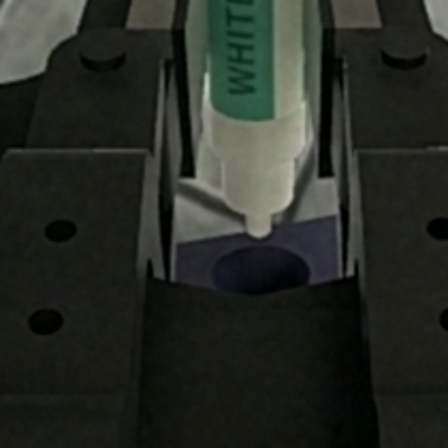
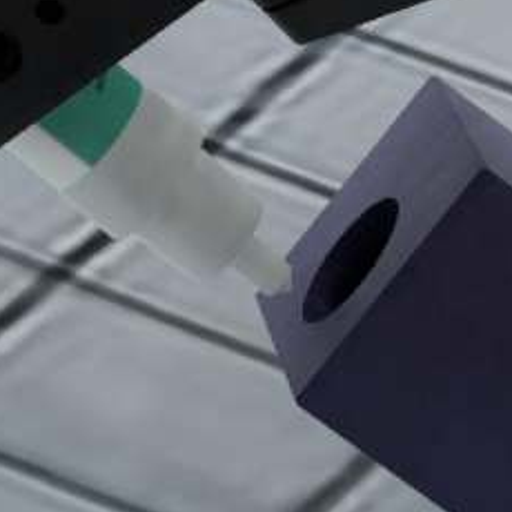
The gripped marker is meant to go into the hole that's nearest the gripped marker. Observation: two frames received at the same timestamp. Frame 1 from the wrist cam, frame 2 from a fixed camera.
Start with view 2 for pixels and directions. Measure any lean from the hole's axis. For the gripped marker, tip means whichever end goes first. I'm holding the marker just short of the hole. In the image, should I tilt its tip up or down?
Up
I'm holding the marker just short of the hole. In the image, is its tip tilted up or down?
Down
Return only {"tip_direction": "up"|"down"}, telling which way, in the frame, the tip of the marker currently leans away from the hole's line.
{"tip_direction": "down"}
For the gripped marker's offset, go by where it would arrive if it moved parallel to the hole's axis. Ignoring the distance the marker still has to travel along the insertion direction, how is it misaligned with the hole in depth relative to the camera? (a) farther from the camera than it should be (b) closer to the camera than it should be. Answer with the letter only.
a
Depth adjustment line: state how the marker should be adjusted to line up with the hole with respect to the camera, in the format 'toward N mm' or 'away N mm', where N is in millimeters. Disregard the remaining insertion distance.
toward 3 mm
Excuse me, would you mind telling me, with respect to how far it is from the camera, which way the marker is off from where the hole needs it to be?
Too far from the camera
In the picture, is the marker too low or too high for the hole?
It's too low in the picture.
